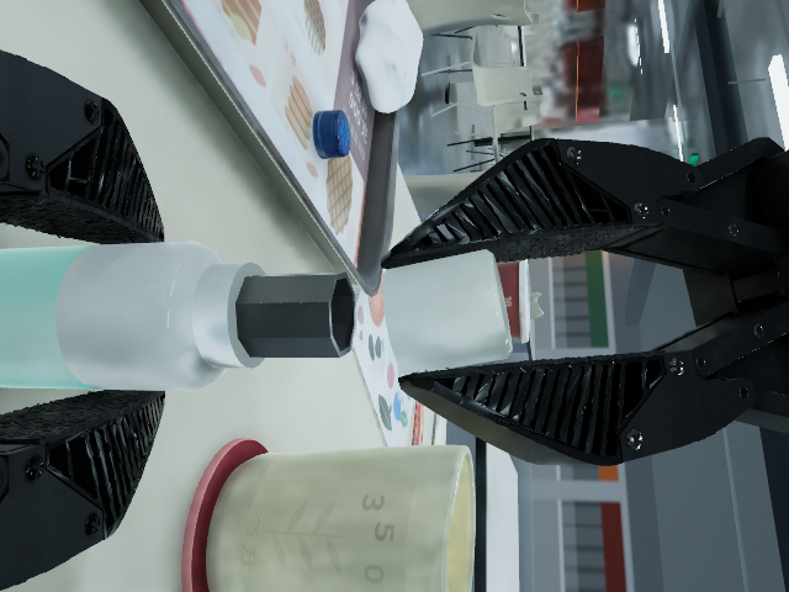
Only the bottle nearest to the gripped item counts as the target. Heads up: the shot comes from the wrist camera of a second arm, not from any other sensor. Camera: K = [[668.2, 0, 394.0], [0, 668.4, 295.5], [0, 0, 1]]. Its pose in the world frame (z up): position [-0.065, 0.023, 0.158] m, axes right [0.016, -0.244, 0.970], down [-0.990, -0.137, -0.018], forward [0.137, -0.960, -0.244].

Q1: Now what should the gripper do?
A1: Tilt the gripped item's rear end 10 degrees down in the image, pivoting on its leading end. Shift the gripped item 2.1 mm up in the image and 6.0 mm toward the camera. Then slide it straight on.

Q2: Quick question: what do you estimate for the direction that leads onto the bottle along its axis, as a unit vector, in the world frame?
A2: [0.00, 0.00, -1.00]

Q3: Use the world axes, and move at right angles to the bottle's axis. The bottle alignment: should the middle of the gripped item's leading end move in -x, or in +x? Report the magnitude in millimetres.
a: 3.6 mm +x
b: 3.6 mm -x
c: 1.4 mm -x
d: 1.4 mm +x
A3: d

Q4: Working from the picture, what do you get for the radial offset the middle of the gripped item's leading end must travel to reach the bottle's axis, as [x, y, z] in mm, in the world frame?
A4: [1.4, 6.1, 0.0]
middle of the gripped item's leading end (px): (398, 322)
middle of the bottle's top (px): (343, 314)
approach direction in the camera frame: [-0.97, 0.02, 0.24]
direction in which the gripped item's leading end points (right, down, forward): [-0.96, 0.19, 0.21]
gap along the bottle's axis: 12.5 mm
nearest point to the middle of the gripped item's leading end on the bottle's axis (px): (392, 313)
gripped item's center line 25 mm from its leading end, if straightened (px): (498, 321)
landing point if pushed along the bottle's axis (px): (350, 322)
